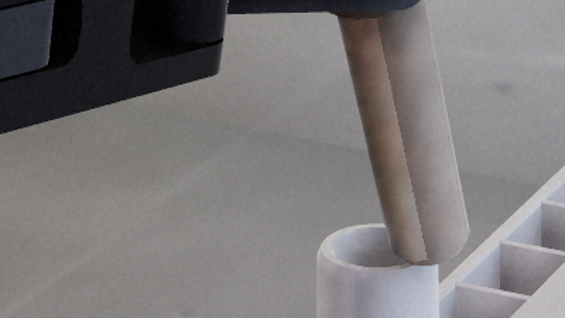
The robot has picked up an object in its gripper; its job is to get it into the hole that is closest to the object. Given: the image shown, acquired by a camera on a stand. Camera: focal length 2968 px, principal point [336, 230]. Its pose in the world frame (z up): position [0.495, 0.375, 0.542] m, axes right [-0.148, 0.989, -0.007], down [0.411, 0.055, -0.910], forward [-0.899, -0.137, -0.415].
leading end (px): [430, 250]
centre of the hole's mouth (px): [377, 247]
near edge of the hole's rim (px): [377, 266]
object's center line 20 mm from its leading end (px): [408, 146]
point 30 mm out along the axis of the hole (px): [377, 79]
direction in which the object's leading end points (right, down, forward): [0.19, 0.84, 0.52]
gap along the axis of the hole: 2.1 mm
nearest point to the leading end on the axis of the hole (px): [377, 235]
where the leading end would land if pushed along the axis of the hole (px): [430, 261]
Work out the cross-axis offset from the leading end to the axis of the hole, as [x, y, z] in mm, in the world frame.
[-4.6, -9.4, 0.0]
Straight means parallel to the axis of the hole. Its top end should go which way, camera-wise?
Away from the camera.
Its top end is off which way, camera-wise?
Toward the camera.
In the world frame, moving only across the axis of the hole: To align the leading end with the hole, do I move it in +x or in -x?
-x
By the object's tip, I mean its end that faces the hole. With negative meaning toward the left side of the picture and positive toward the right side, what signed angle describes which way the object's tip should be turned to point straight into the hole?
-10.4°
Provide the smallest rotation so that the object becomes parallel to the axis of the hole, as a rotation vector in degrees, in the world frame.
[-9, -9, 0]
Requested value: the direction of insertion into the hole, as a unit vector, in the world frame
[0.00, 0.00, -1.00]
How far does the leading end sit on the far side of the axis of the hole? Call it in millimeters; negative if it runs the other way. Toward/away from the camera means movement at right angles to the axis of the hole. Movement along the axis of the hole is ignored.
-5.7
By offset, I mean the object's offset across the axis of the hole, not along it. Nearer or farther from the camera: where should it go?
farther
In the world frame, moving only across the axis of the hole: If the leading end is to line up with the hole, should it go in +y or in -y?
-y
